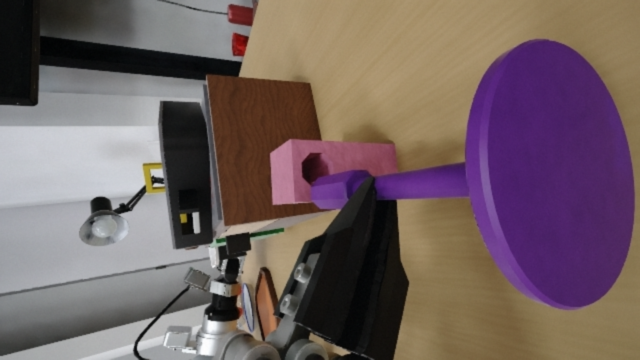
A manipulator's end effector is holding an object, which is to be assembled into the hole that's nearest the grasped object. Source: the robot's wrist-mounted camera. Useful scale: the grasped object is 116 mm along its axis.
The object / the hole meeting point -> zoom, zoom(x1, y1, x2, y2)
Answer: zoom(270, 130, 410, 270)
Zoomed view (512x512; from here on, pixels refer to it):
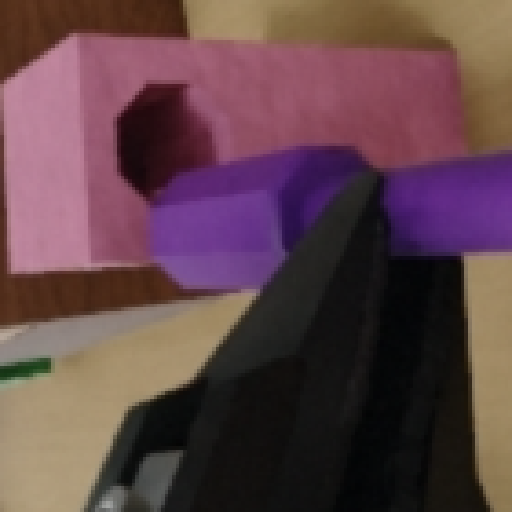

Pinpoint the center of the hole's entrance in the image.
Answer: (175, 146)

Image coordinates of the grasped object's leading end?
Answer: (199, 230)

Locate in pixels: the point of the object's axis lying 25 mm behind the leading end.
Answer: (276, 222)

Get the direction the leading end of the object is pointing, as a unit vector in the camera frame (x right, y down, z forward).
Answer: [-0.41, 0.08, 0.91]

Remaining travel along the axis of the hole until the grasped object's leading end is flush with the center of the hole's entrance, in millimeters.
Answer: 10.2 mm

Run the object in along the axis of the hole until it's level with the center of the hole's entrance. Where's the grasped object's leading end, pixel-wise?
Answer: (172, 234)

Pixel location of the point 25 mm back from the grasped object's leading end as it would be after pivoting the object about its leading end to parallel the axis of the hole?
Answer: (281, 218)

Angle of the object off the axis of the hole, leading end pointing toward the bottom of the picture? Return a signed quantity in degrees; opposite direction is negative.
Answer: -1

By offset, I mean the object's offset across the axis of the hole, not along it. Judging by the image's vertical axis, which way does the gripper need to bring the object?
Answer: Up

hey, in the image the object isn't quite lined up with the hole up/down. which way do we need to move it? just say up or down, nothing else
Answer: up

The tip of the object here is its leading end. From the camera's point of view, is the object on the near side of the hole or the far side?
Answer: The near side.

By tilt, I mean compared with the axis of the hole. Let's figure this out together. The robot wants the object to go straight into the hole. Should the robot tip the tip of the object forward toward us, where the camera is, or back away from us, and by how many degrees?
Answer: Forward toward us, 2 degrees.

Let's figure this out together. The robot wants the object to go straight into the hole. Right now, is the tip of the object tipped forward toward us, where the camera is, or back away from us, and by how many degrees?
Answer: Back away from us, 2 degrees.
